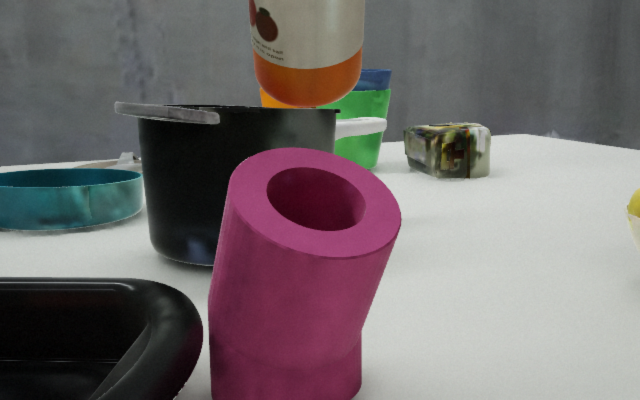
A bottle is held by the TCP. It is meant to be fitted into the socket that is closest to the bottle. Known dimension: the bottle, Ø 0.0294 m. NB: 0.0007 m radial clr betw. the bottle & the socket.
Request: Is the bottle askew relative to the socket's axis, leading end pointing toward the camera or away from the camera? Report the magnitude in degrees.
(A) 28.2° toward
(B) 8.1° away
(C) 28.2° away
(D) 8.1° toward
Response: B

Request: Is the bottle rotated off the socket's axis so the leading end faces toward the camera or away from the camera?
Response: away

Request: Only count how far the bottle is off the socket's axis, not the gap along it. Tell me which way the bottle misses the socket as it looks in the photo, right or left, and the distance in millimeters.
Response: Left, 10.5 millimeters

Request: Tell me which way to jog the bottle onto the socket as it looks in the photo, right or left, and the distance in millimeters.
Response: Right, 10.5 millimeters

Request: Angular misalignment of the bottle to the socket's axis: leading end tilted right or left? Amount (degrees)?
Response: right, 12.2°

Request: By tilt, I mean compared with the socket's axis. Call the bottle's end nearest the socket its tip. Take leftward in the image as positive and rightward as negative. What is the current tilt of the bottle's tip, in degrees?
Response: -12.2°

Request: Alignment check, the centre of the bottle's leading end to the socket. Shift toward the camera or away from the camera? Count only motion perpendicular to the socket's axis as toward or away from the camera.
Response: toward

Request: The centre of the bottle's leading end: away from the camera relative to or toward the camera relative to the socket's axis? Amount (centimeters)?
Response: away, 0.30 cm

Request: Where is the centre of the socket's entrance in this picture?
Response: [316, 197]

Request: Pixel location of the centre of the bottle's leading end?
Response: [308, 85]

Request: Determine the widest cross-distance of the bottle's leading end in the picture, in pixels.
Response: 89 px

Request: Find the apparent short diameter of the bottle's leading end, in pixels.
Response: 51 px

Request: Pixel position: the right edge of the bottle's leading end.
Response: [352, 88]

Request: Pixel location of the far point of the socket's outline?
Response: [323, 169]

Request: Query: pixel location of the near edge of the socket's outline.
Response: [309, 228]

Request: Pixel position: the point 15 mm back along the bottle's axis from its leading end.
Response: [307, 37]

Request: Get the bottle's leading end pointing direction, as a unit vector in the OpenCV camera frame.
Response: [0.01, 0.73, 0.69]

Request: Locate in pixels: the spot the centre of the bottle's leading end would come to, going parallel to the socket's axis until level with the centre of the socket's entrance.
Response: [284, 183]
